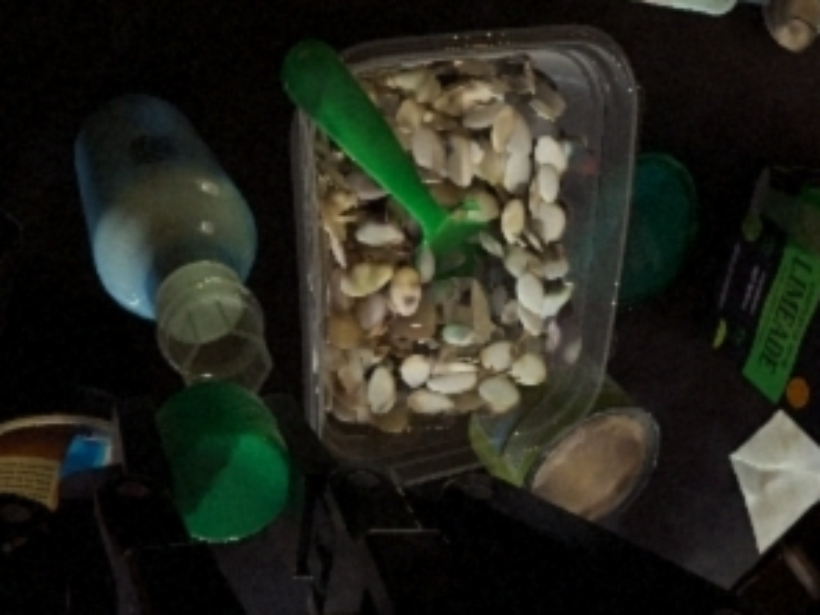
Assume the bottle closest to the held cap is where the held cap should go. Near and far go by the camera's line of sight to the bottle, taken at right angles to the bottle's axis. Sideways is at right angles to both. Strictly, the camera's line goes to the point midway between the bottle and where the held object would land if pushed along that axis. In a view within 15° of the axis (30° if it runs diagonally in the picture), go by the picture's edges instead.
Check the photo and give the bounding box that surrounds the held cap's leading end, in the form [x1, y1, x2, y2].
[147, 380, 271, 490]
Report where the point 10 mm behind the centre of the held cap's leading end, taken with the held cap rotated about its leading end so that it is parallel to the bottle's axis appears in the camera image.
(220, 469)
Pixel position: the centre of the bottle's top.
(227, 368)
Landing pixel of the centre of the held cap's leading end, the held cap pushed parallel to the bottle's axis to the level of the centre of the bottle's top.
(191, 378)
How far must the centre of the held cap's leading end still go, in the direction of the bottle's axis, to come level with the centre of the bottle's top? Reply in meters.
0.0214 m
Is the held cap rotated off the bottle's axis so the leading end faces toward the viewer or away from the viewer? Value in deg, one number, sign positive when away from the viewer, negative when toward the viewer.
7
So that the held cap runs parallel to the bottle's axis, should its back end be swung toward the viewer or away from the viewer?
Away
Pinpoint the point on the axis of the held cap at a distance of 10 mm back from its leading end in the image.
(219, 463)
